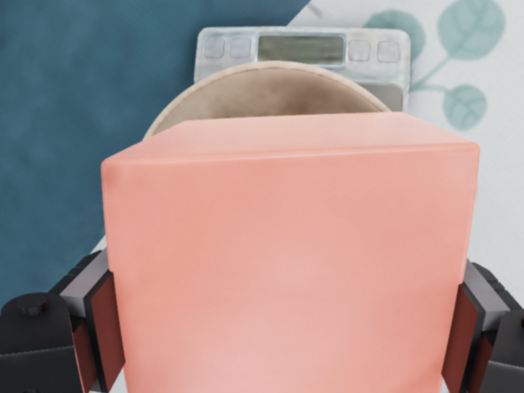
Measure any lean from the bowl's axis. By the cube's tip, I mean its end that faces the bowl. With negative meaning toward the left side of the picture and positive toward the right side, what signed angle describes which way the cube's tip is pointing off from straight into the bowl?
-9.8°
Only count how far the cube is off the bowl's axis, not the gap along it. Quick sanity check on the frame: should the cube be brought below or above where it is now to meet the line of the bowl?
Below
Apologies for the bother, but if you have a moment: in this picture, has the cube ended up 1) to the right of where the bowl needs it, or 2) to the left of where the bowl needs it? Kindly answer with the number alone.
1
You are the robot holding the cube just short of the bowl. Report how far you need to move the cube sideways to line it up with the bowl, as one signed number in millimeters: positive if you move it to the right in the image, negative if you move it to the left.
-8.2 mm
